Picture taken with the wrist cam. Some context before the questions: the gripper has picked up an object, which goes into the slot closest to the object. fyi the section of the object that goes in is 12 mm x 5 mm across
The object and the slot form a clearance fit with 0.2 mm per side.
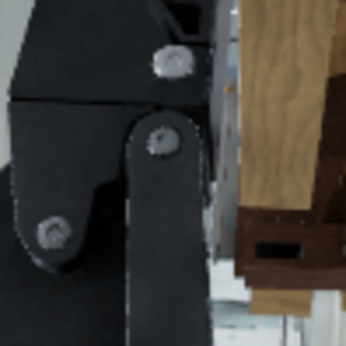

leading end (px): (274, 211)
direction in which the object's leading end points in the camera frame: [0.00, 0.66, 0.76]
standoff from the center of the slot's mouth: 16.5 mm
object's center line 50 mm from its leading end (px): (279, 126)
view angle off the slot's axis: 39°
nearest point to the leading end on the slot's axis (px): (280, 217)
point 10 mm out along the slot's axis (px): (280, 230)

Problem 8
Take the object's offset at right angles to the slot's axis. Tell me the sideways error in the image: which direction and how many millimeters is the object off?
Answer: Left, 2.0 mm

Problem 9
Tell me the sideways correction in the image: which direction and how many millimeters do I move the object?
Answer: Right, 2.0 mm
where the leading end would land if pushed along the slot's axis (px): (273, 244)
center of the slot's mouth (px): (279, 250)

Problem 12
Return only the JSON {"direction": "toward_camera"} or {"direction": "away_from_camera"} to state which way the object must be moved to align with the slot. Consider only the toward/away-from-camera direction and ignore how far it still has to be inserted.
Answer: {"direction": "toward_camera"}

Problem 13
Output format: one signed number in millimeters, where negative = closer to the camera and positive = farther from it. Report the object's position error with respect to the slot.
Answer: 2.6

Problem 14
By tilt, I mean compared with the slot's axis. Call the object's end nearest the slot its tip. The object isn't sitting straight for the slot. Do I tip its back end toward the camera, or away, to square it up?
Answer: Away

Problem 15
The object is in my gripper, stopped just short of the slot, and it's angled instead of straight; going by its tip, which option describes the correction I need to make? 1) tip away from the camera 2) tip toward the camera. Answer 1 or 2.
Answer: 2

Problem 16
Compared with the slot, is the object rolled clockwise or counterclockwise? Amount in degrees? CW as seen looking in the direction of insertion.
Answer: Hard to tell from this view: somewhere between 14° clockwise and 14° counterclockwise. I'd look again from closer, or from another side.
